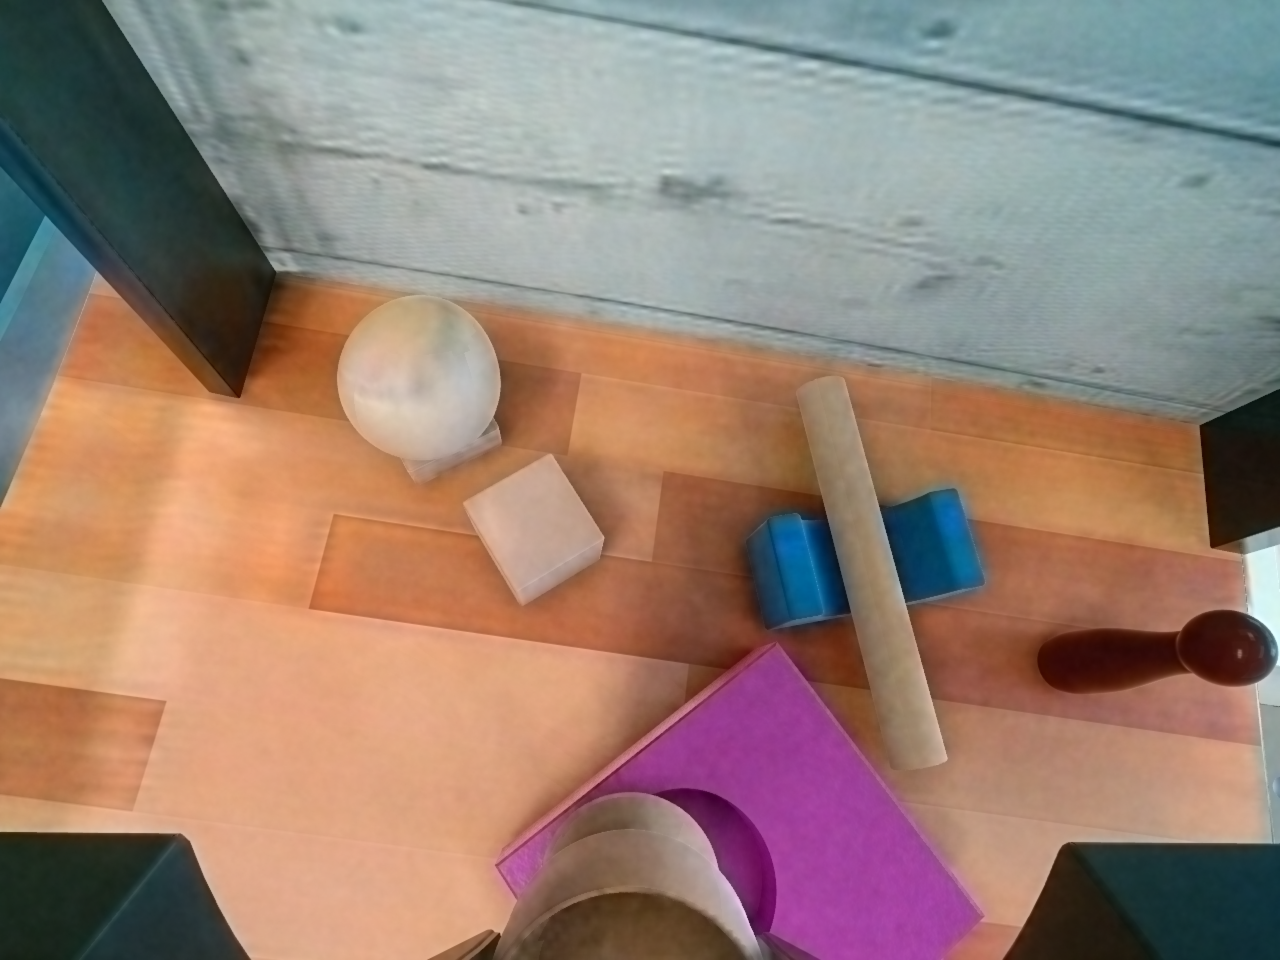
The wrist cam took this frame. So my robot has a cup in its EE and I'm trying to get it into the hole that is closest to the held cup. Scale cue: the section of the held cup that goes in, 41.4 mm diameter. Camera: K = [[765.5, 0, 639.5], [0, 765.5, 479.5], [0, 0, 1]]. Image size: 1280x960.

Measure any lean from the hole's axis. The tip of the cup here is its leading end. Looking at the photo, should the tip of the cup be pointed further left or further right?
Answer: It should be pointed further left.

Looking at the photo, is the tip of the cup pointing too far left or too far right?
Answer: It's pointing too far right.

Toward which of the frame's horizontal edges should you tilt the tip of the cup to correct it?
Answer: Toward the bottom edge

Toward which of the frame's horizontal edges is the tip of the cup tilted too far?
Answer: Toward the top edge

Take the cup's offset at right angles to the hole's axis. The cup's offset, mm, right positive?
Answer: -14.9 mm

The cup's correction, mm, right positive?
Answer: 14.9 mm

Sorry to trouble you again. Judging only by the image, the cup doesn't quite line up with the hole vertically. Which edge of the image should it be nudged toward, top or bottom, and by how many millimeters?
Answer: Bottom, 4.6 mm
